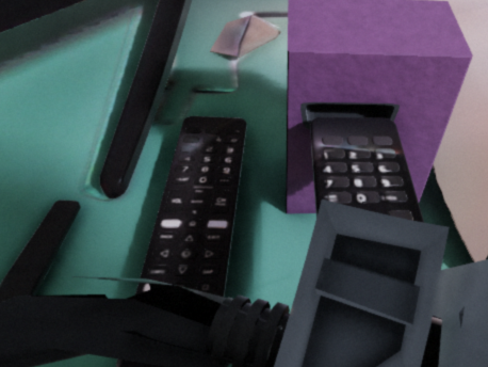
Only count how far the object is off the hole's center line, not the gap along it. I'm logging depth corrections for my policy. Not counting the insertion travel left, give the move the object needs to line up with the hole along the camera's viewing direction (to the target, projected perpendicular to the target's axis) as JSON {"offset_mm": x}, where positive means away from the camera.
{"offset_mm": -6}
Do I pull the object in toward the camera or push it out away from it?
Pull it in toward the camera, 6 mm.
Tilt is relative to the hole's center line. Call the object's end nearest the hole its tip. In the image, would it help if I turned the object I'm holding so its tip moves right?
Yes
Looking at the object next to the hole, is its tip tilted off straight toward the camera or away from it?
Its tip is tilted off away from the camera.
